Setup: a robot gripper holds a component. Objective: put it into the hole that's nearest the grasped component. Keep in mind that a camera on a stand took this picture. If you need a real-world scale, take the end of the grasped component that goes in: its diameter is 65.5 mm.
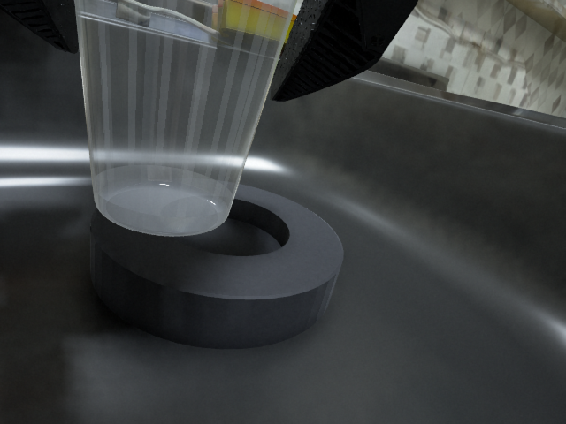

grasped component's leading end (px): [165, 209]
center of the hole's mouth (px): [227, 221]
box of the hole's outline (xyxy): [159, 195, 289, 256]
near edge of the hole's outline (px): [228, 255]
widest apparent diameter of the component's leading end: 127 px
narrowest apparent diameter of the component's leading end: 51 px
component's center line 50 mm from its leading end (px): [176, 109]
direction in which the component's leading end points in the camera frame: [-0.23, 0.90, 0.37]
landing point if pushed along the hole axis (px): [164, 210]
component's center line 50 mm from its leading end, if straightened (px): [174, 109]

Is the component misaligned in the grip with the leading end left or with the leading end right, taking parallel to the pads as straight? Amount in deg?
0°

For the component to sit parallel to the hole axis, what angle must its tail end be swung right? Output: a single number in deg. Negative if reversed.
-1
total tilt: 1°
